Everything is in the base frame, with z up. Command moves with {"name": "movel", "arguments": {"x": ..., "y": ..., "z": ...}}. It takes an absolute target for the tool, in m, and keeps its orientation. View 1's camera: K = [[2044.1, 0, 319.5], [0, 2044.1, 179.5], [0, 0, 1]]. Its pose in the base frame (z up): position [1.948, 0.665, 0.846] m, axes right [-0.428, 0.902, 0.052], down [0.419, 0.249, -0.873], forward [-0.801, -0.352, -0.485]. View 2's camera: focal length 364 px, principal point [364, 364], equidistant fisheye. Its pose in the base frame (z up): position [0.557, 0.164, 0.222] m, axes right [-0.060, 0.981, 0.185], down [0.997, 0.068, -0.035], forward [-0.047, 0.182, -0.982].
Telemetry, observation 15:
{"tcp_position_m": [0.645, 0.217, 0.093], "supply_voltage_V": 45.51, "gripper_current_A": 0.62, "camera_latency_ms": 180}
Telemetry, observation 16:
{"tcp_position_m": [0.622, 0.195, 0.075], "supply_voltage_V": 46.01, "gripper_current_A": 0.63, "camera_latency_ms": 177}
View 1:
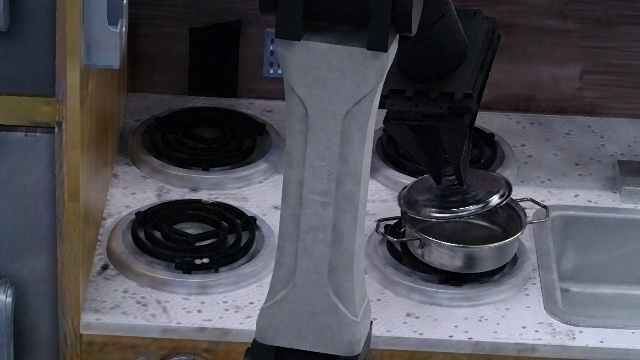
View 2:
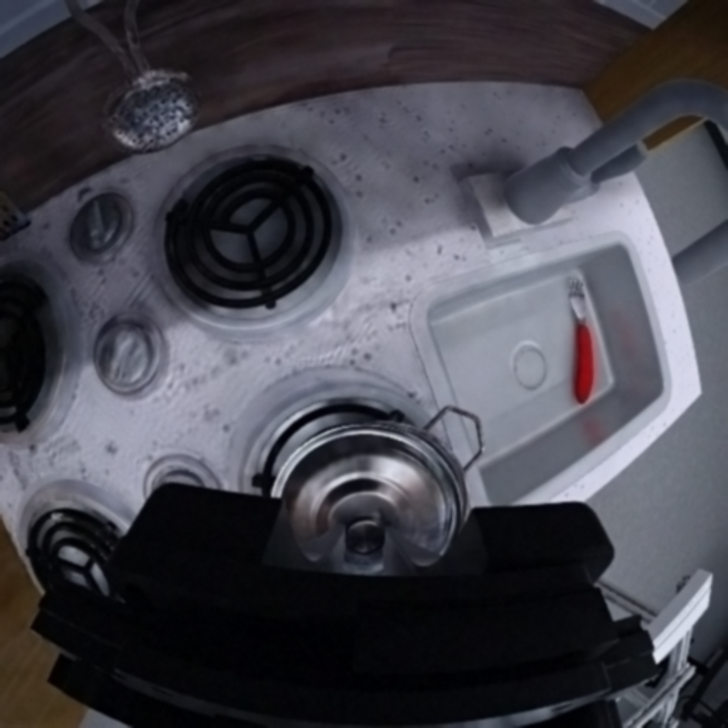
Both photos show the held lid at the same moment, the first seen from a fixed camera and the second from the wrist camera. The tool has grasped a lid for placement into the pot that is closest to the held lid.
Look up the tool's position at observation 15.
[0.645, 0.217, 0.093]
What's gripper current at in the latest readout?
0.63 A
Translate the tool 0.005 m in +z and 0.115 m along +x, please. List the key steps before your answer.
Now at [0.622, 0.195, 0.075]
Move by [0.115, 0.000, 0.005]
x: 0.622 + 0.115 = 0.737
y: 0.195 + 0.000 = 0.195
z: 0.075 + 0.005 = 0.080
=> {"name": "movel", "arguments": {"x": 0.737, "y": 0.195, "z": 0.080}}
